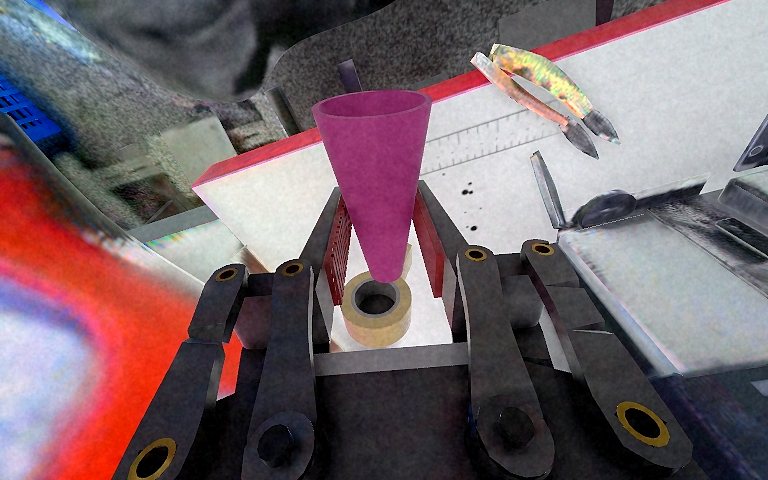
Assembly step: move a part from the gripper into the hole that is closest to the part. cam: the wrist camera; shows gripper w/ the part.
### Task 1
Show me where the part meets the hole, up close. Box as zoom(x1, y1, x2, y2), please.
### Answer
zoom(310, 110, 570, 370)
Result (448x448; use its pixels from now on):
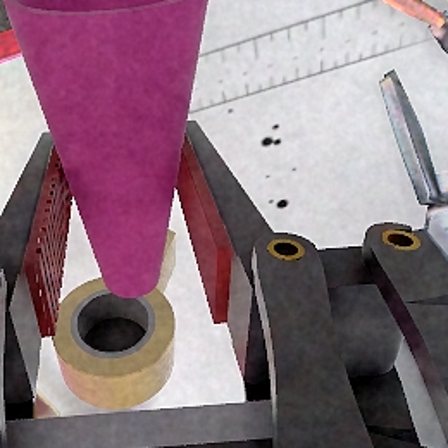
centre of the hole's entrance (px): (112, 320)
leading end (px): (131, 276)
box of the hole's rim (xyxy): [76, 292, 149, 352]
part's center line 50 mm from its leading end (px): (120, 164)
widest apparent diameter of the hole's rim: 72 px
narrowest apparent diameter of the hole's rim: 59 px
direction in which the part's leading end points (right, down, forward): [0.07, 0.77, 0.63]
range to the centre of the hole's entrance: 19.5 cm
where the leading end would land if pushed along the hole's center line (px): (134, 319)
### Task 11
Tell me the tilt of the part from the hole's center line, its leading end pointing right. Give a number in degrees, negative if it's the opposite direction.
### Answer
1
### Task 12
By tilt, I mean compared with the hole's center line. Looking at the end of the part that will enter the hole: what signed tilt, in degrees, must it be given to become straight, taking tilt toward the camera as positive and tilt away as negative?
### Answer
-2°
